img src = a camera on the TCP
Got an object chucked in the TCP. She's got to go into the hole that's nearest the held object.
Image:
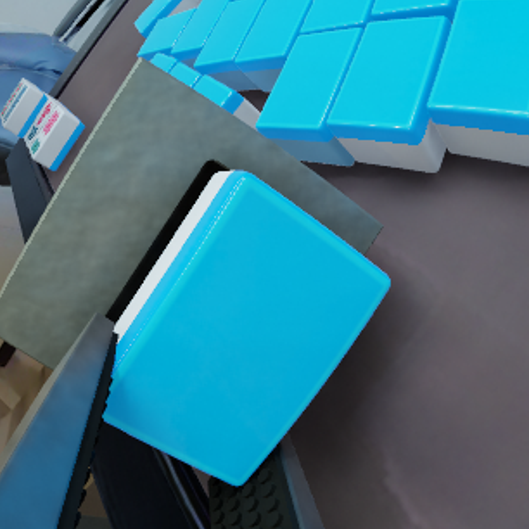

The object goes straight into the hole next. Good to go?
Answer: No. Tilt the object's rear end 5° to the left and 2° away from the viewer, pivoting on its leading end. Shift the object 0.0017 m toward the viewer. Then guide it straight in.
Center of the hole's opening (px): [214, 294]
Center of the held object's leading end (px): [221, 310]
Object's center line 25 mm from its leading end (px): [246, 350]
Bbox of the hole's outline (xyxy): [89, 155, 338, 411]
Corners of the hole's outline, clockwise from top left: [209, 155], [338, 245], [215, 411], [89, 339]
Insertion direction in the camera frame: [0.03, -0.22, 0.97]
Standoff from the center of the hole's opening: 0.0074 m
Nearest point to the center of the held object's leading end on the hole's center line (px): [217, 304]
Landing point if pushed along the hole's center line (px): [217, 300]
